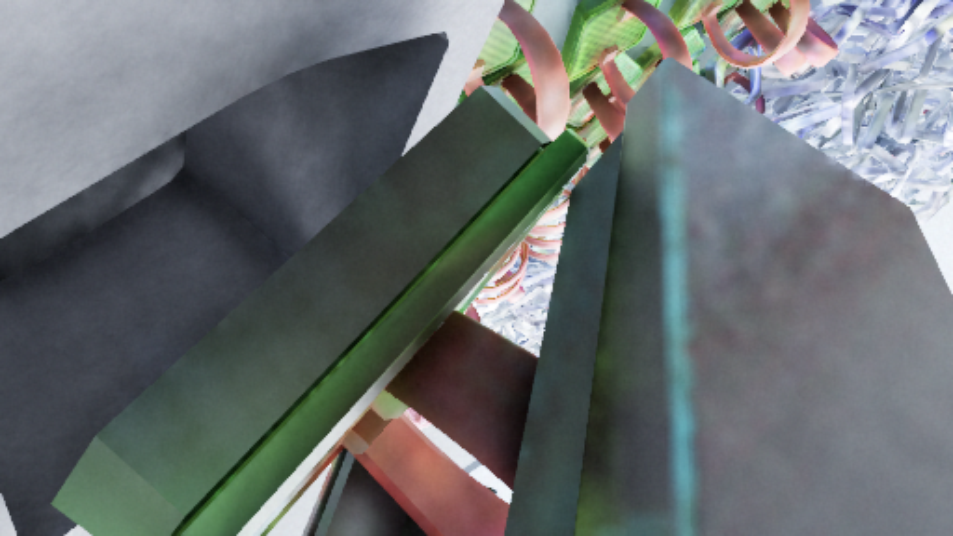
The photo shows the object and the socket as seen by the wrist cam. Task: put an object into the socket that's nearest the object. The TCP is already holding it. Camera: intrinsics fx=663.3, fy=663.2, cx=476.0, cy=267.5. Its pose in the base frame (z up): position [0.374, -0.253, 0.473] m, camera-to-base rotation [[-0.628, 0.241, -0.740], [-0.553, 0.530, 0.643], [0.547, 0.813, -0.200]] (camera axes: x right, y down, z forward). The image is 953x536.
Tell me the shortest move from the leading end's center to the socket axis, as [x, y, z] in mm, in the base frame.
[3.2, -0.1, 0.8]
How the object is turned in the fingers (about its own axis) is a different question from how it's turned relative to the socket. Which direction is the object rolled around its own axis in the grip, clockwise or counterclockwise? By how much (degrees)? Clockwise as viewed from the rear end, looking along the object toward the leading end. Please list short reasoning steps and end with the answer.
Across its leading end, its midline runs from x=121, y=505 to x=446, y=186
Square in the fingers, that would run from x=113, y=490 to x=427, y=219
So it's rolled about 19° counterclockwise
Answer: Counterclockwise, 19°
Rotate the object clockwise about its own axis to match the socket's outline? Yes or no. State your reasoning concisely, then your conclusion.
Across its leading end, its midline runs from x=121, y=505 to x=446, y=186
Matched to the socket, that would run from x=113, y=491 to x=428, y=218
So it's rolled about 19° counterclockwise
Answer: Yes
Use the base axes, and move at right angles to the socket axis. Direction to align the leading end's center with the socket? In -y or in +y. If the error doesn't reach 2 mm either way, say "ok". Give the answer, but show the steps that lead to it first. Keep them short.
Move down in the image ≈ 2.6 mm, along [0.76, 0.58, 0.30]
Move away from the camera ≈ -2.1 mm, along [-0.60, 0.80, -0.03]
y: 2.6 × 0.58 + -2.1 × 0.8 = -0.2 mm
Answer: ok
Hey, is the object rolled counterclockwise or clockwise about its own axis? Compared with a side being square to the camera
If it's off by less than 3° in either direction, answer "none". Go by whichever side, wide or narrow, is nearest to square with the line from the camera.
Clockwise
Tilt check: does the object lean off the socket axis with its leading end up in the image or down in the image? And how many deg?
Up, 1°
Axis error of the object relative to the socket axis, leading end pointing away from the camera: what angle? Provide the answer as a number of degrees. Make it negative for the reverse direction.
-4
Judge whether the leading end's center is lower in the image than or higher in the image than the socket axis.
Higher
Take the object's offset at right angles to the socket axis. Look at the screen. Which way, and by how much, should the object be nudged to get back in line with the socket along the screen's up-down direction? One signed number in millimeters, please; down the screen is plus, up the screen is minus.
+2.6 mm
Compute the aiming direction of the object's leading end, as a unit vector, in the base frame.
[0.28, 0.10, -0.95]
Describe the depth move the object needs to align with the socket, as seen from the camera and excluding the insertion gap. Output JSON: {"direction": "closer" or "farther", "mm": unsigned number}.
{"direction": "closer", "mm": 2.1}
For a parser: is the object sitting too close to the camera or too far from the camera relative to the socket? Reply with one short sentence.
It is too far from the camera.
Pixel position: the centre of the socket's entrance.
x=237, y=301
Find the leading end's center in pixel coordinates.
x=307, y=323
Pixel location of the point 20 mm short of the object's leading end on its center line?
x=468, y=466
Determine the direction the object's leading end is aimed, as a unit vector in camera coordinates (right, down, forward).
[-0.75, -0.66, 0.04]
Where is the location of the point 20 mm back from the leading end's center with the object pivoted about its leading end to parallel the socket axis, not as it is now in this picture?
x=471, y=465
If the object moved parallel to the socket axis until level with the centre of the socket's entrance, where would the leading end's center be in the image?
x=263, y=285
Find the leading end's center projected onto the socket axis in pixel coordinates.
x=283, y=341
